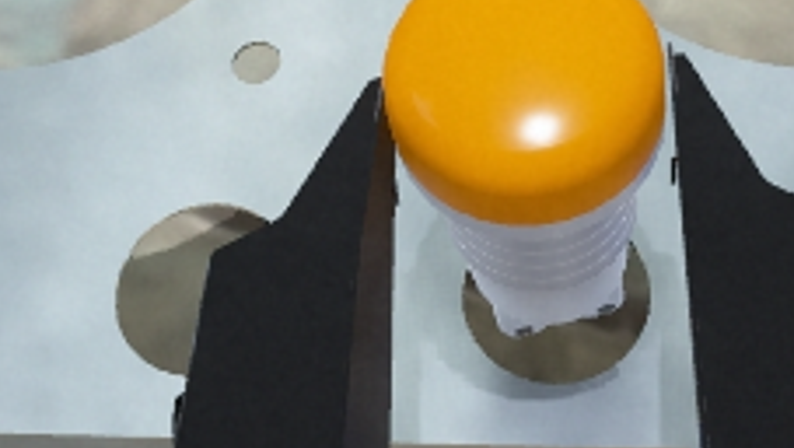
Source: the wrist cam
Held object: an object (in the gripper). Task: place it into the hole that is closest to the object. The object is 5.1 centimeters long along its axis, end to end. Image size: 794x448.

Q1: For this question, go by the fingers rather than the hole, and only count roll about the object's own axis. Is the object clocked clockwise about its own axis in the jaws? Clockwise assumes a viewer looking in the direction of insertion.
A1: No

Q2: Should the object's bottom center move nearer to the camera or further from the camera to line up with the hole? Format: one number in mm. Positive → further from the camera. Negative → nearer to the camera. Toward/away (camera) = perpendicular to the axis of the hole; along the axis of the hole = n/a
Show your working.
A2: Bottom at [552, 283], hole at [555, 292]
Gap along the axis ≈ 2.6 mm
Pushed straight in, it lands at [553, 294]
Its miss has a component of 1.4 px nearer to the camera
Scale that way ≈ 8.28 px/mm
Offset = 1.4 / 8.28 = 0.2 mm
Answer: +0.2

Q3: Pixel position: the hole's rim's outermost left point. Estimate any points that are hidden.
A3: [461, 302]

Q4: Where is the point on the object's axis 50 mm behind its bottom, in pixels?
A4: [519, 47]

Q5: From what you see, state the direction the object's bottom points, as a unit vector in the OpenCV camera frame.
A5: [0.12, 0.66, 0.74]

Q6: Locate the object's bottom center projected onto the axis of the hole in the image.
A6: [554, 282]

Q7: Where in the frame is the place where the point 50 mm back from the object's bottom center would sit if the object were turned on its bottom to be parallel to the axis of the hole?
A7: [522, 43]
